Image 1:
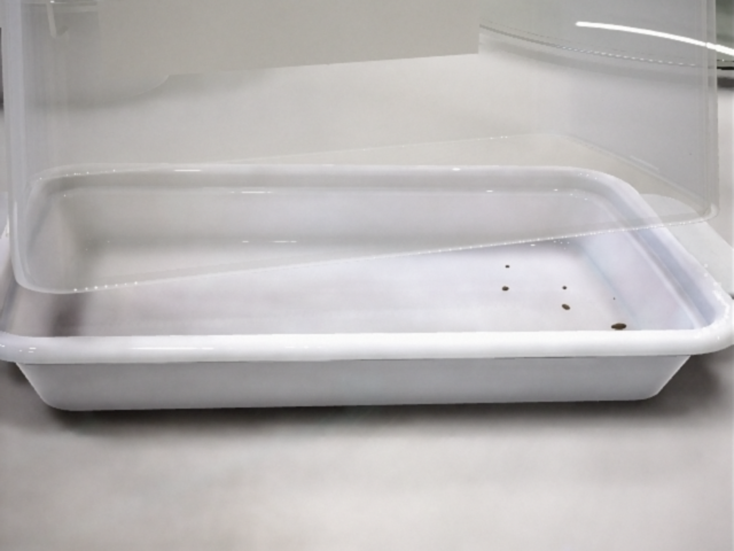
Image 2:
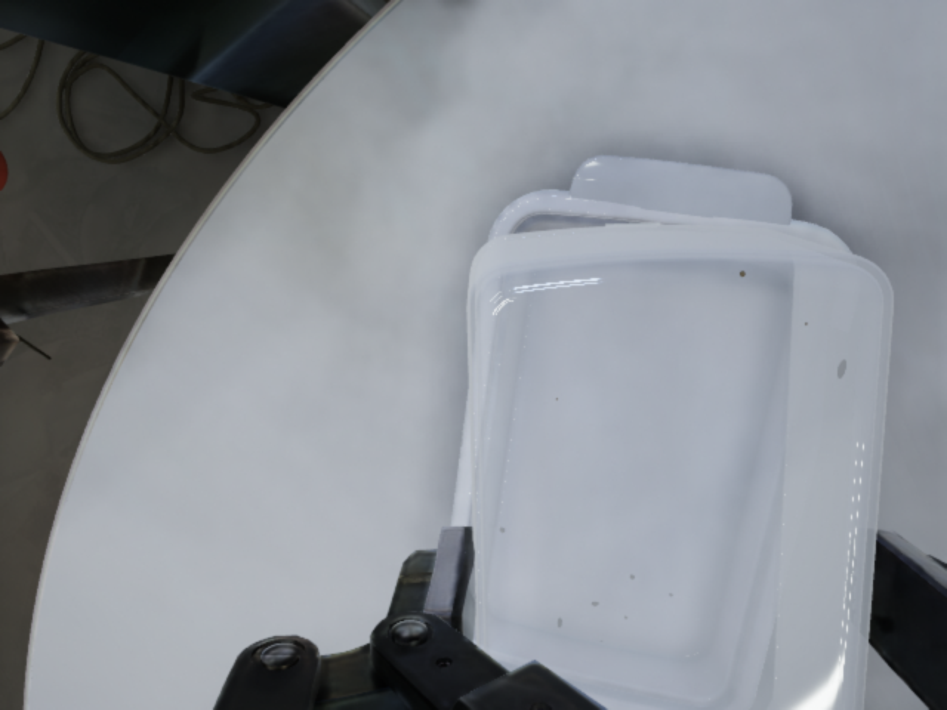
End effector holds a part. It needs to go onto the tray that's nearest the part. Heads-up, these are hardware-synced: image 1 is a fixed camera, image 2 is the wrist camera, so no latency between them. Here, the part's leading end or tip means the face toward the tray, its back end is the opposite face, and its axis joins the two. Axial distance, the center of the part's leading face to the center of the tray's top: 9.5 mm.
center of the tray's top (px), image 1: (350, 237)
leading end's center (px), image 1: (349, 197)
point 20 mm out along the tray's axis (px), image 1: (353, 155)
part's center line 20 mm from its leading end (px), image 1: (347, 110)
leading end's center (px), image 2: (629, 491)
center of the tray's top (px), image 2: (625, 479)
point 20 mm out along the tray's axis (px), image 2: (626, 508)
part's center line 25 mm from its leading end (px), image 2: (643, 528)
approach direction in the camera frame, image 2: [0.19, -0.21, 0.96]
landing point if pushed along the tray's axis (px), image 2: (628, 479)
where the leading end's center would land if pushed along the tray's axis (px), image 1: (348, 236)
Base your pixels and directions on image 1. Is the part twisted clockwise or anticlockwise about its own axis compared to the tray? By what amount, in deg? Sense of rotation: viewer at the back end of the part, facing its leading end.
9° anticlockwise
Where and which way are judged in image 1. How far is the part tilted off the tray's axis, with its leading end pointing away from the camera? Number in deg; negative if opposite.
-6
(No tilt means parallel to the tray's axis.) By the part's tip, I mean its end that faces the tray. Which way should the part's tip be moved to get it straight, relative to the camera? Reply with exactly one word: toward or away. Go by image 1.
away
